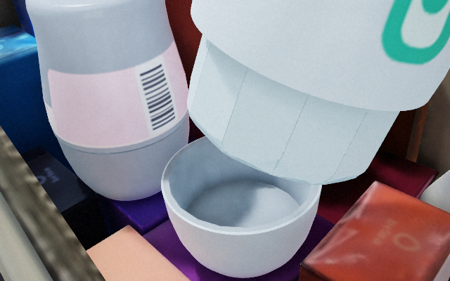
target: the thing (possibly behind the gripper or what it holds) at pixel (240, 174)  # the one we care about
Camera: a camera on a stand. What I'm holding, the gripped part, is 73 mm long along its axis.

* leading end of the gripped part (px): [278, 123]
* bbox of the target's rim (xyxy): [169, 133, 314, 227]
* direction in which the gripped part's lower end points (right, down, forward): [-0.28, 0.80, 0.53]
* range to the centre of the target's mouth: 15.5 cm

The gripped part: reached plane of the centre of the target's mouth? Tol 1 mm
no
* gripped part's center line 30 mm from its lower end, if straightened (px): [280, 1]
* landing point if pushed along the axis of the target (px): [276, 229]

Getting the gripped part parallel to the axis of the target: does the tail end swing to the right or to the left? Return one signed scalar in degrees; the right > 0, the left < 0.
-19

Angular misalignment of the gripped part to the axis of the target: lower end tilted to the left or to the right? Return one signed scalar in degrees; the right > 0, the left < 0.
-19

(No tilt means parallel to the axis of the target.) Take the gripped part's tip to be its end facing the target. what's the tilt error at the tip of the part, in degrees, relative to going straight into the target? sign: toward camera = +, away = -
+3°

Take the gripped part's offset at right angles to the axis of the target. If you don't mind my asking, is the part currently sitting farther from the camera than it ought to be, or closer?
closer

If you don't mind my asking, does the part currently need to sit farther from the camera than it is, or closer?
farther
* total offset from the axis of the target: 27.1 mm
